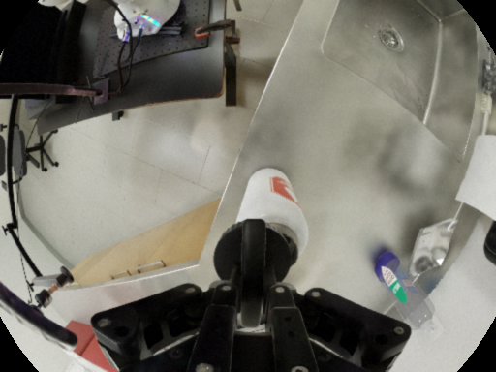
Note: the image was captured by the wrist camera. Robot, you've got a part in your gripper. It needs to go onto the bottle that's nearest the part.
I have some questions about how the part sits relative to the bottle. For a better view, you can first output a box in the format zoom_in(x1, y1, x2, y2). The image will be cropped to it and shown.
zoom_in(170, 120, 360, 310)
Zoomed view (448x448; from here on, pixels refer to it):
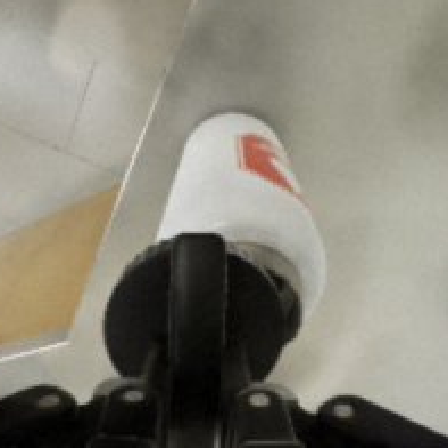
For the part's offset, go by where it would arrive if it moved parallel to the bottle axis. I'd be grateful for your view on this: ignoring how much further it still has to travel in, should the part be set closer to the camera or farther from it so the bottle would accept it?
farther
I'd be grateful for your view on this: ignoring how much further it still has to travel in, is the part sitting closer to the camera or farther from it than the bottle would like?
closer
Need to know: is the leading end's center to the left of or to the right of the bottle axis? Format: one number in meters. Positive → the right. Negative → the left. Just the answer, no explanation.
-0.019
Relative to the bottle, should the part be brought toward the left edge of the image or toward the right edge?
It should be brought toward the right edge.
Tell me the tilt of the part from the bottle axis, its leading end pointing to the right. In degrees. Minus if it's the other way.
-4
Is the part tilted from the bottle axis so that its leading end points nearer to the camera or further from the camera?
Further
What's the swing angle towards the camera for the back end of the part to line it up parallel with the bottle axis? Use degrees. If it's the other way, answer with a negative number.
-15
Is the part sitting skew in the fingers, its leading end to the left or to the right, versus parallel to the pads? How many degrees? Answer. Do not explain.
1° left
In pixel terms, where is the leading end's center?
(194, 314)
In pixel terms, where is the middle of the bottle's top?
(239, 318)
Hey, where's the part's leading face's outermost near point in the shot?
(194, 233)
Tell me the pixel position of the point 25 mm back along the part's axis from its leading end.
(194, 340)
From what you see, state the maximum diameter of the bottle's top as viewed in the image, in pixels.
130
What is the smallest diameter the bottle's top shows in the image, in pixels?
102
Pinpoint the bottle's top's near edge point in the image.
(243, 262)
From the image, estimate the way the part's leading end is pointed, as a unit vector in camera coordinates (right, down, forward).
[0.01, -0.03, 1.00]
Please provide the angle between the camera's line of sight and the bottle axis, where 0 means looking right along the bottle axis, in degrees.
37
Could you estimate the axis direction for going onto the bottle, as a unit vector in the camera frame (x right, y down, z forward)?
[0.09, -0.29, 0.95]
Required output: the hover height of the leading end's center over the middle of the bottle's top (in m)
0.010
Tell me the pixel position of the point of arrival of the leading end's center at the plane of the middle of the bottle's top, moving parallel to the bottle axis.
(195, 301)
